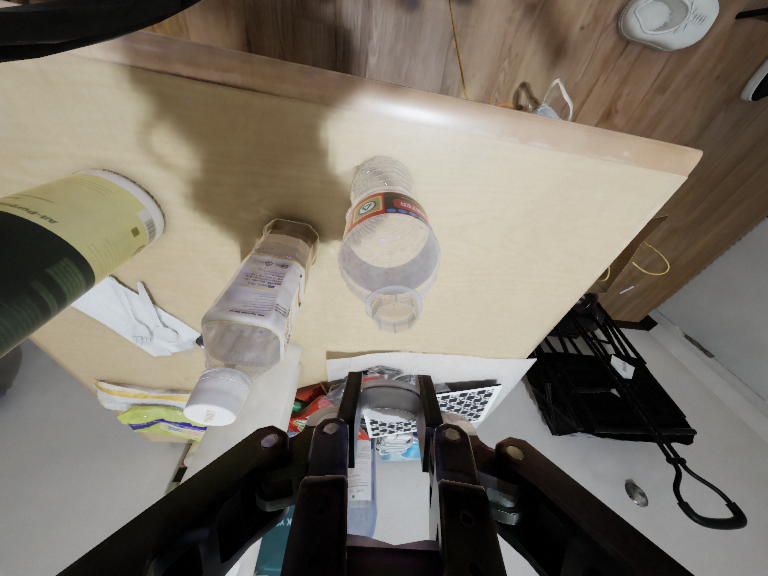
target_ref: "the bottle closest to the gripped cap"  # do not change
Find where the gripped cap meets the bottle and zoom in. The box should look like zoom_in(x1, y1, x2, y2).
zoom_in(310, 260, 500, 450)
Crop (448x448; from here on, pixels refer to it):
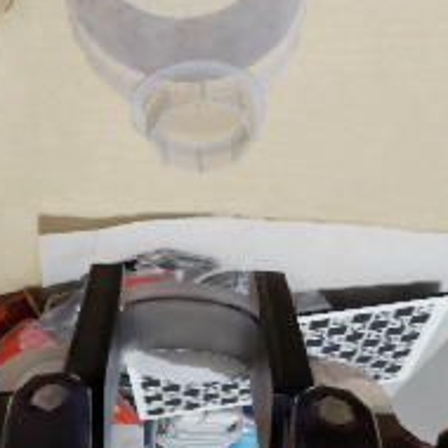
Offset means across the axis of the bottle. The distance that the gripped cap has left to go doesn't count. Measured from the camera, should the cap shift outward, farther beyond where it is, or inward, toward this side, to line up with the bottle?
Inward
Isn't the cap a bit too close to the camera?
No
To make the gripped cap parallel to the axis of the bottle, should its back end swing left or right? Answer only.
right
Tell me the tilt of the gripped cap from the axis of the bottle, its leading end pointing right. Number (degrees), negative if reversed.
5
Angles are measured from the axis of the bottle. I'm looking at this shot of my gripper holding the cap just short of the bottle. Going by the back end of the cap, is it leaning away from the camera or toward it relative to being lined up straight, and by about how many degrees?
Away from the camera, 7°
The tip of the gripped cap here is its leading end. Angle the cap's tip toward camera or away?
away
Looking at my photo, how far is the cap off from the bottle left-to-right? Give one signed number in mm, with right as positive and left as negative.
-5.6 mm
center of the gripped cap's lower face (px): (187, 304)
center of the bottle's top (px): (202, 139)
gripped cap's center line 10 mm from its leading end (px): (186, 356)
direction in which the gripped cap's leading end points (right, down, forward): [0.04, -0.74, 0.67]
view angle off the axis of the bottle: 47°
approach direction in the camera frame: [-0.03, -0.65, 0.76]
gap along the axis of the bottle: 27.0 mm
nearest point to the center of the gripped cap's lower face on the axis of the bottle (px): (212, 249)
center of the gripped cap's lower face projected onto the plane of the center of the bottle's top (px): (181, 196)
